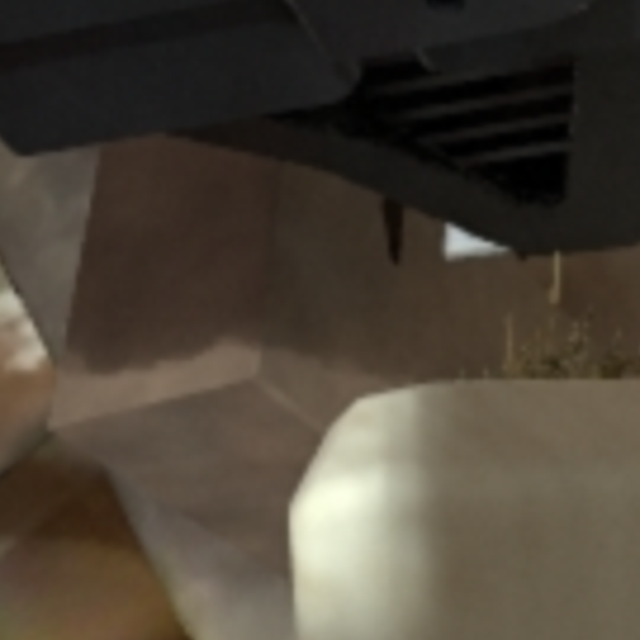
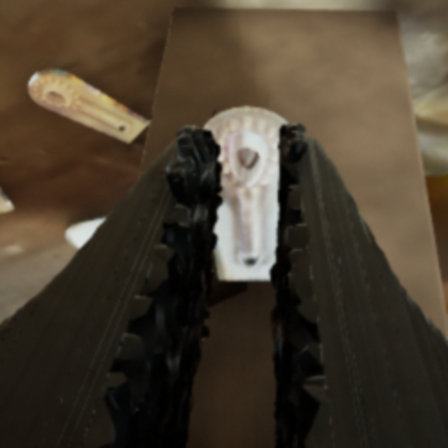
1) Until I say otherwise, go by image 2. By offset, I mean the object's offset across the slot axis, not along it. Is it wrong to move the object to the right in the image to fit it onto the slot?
Yes
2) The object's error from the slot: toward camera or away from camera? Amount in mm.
Toward camera, 5 mm.
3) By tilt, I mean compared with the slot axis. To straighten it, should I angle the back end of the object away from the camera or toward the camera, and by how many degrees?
Toward the camera, 6.0 degrees
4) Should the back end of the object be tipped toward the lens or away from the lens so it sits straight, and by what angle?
Toward the lens, 6.0°
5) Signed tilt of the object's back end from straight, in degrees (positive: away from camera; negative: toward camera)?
+6.0°
